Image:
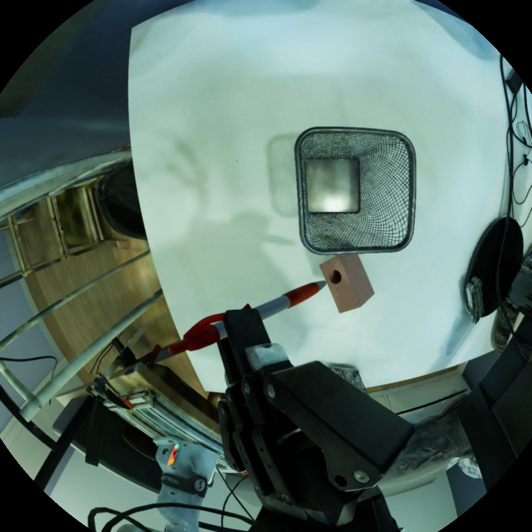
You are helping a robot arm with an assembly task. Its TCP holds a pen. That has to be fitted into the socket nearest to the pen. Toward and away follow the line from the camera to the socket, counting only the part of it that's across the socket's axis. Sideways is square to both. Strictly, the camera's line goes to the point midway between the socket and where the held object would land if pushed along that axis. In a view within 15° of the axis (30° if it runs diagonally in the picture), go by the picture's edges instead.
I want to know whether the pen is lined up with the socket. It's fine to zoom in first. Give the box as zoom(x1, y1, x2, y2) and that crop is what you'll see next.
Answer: zoom(280, 230, 380, 330)
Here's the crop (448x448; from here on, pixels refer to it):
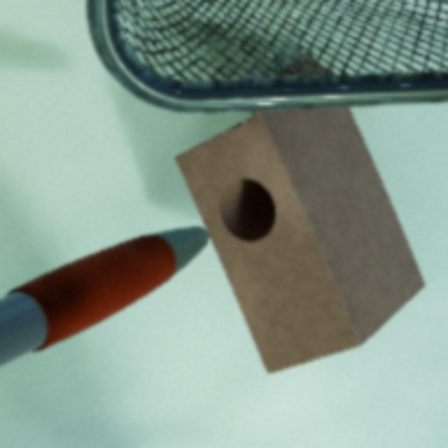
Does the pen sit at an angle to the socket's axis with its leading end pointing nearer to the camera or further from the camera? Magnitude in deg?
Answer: Further, 0.1°
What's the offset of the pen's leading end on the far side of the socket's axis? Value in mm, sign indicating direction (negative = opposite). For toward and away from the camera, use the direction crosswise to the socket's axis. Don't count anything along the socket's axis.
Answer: -4.9
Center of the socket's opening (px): (247, 210)
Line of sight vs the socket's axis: 31.9°
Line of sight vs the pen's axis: 34.9°
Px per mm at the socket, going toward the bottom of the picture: 4.3
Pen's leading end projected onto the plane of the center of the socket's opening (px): (264, 204)
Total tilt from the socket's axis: 0.1°
